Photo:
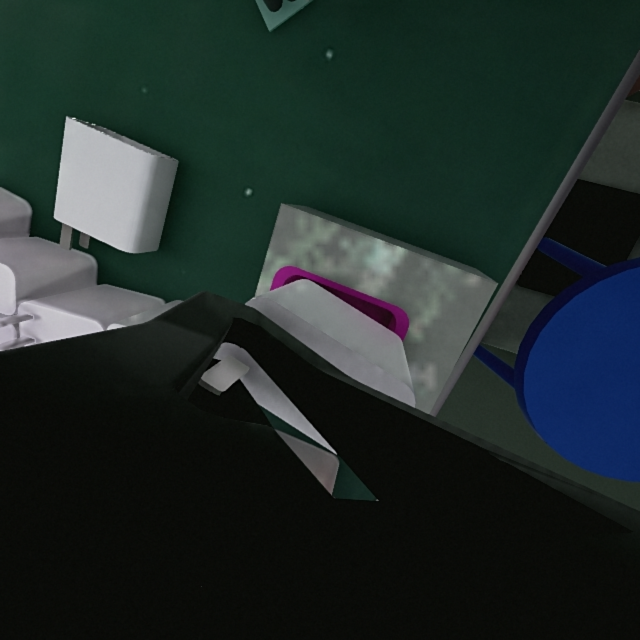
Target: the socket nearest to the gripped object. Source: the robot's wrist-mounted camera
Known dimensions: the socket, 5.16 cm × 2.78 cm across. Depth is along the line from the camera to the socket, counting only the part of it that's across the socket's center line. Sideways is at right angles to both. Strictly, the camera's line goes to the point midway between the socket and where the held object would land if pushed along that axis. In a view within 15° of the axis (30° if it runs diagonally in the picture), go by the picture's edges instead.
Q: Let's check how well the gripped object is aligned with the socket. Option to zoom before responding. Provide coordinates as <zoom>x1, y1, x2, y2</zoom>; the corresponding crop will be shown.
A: <zoom>250, 240, 520, 510</zoom>
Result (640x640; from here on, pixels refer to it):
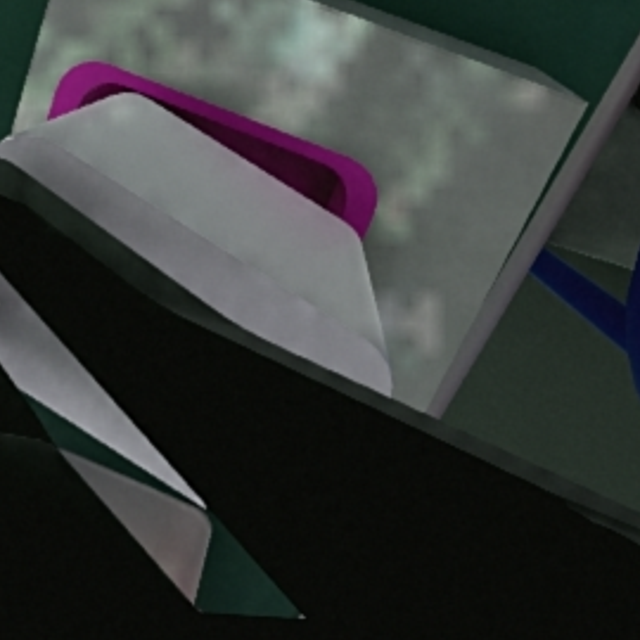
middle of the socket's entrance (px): (195, 193)
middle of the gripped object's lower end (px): (203, 226)
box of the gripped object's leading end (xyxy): [37, 77, 379, 371]
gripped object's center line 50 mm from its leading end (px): (147, 337)
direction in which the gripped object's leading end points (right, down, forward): [0.16, -0.20, 0.97]
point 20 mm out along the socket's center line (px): (173, 227)
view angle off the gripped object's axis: 16 degrees
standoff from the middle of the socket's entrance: 13.6 mm
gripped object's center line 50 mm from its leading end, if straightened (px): (127, 368)
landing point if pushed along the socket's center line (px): (215, 203)
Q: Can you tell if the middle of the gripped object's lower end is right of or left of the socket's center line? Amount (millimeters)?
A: right, 4.1 mm
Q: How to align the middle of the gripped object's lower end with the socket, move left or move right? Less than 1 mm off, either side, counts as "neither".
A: left
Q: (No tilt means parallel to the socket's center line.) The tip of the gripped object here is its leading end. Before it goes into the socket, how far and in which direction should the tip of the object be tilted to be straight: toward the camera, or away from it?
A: 5° toward the camera
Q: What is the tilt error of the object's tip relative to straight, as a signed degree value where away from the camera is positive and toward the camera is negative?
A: +5°
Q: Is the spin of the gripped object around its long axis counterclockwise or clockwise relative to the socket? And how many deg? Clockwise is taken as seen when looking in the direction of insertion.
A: clockwise, 11 degrees
